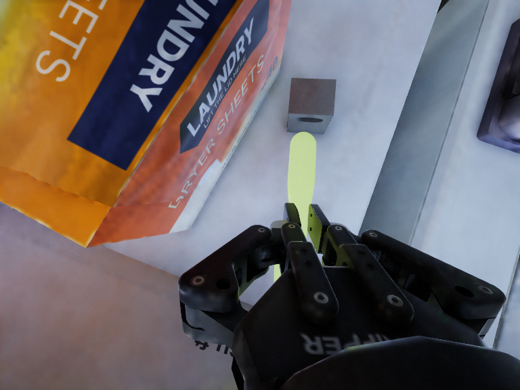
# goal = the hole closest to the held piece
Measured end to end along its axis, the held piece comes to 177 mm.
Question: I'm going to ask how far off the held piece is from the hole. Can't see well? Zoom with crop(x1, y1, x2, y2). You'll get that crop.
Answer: crop(200, 90, 350, 240)
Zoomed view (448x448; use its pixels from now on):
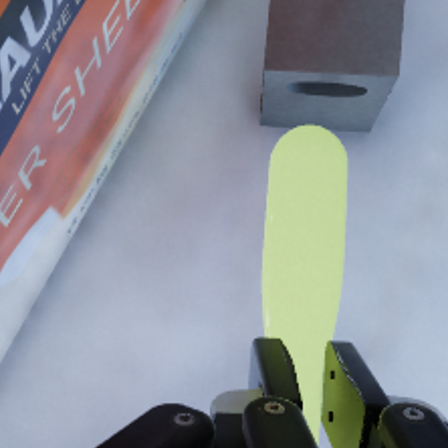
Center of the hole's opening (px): [326, 89]
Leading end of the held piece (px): [311, 125]
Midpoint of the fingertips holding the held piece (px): [296, 373]
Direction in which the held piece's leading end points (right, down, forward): [0.10, -0.99, 0.10]
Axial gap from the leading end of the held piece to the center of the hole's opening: 11.7 mm
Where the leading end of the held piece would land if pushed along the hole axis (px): [314, 86]
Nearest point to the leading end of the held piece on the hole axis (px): [322, 128]

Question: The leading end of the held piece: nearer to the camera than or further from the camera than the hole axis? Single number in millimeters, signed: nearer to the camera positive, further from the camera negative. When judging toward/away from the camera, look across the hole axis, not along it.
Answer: +1.7
